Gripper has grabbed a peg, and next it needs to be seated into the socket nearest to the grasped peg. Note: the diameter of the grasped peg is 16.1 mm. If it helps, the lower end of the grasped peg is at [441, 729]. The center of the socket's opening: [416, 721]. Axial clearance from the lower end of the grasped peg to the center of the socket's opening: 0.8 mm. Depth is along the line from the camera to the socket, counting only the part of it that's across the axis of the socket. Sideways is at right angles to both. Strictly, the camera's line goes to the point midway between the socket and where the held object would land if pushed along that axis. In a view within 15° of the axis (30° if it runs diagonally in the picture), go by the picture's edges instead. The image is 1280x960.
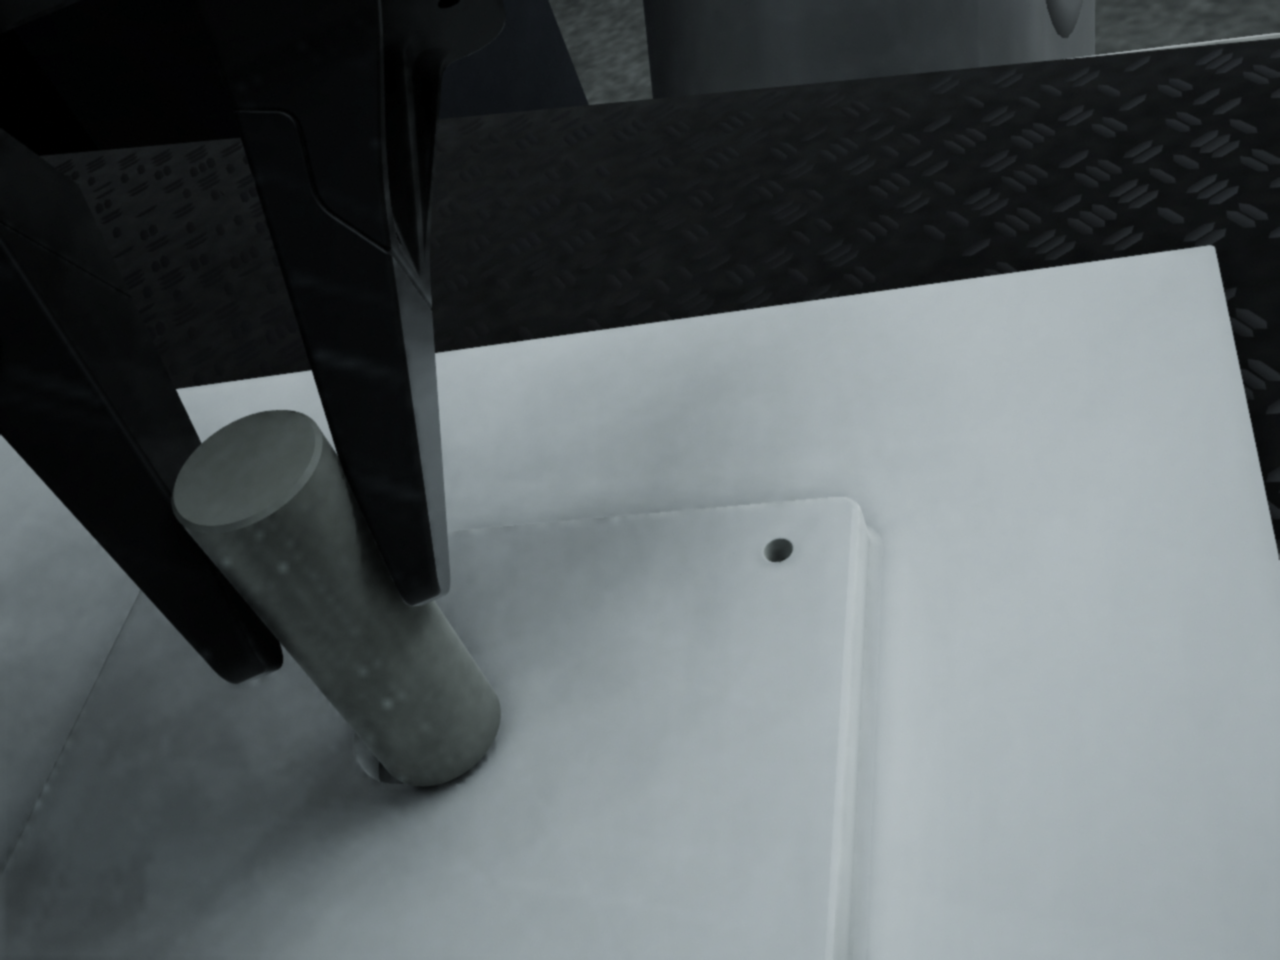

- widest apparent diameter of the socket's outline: 140 px
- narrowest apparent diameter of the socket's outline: 100 px
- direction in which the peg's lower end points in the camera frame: [0.28, 0.65, 0.70]
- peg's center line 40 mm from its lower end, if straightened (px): [283, 526]
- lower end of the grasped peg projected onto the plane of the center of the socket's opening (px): [443, 733]

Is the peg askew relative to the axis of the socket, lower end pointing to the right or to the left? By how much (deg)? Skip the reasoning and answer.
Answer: left, 1 degree

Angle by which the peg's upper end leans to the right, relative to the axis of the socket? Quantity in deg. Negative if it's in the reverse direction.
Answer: +1

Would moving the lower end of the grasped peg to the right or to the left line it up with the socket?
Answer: left

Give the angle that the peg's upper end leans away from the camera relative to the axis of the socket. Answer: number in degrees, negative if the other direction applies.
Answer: -1

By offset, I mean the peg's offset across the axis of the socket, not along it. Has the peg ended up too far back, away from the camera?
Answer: No

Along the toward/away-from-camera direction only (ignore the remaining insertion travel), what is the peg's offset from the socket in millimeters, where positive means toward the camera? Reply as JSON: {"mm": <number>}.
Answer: {"mm": 4}
